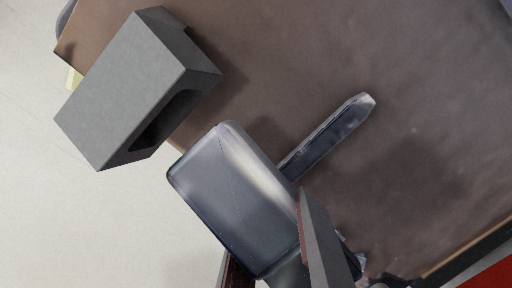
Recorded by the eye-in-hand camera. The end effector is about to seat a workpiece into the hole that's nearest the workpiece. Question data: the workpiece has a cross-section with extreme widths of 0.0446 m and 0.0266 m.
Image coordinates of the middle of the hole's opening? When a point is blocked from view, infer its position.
(166, 120)
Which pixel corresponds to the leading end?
(197, 144)
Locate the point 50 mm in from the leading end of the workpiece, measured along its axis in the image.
(259, 215)
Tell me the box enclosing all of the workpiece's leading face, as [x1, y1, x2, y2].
[162, 117, 230, 172]
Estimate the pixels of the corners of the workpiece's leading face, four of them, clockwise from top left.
(162, 172), (217, 121), (230, 117), (180, 163)
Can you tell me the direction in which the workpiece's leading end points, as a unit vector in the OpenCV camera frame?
[-0.65, -0.76, 0.00]
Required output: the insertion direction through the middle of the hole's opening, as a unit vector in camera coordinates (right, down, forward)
[-0.67, -0.74, 0.11]
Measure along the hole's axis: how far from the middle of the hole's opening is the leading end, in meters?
0.019 m
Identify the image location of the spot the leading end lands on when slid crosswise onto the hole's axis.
(190, 148)
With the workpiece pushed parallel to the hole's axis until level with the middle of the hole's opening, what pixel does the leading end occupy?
(174, 117)
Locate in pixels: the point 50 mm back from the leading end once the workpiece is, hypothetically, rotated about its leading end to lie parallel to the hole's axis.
(260, 215)
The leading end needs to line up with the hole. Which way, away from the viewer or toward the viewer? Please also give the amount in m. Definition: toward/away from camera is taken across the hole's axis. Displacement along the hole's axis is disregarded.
toward, 0.004 m
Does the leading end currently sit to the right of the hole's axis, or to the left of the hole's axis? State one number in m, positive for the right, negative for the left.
0.004
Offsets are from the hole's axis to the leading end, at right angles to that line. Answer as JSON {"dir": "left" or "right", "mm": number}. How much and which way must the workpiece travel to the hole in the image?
{"dir": "left", "mm": 4}
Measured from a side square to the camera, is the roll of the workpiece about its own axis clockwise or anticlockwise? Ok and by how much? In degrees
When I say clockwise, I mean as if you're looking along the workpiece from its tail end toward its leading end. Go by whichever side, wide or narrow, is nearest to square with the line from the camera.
anticlockwise, 22°
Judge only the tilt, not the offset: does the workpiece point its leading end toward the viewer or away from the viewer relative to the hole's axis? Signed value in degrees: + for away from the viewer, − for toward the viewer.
-6
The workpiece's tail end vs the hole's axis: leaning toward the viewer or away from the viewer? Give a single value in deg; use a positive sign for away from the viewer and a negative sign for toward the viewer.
6
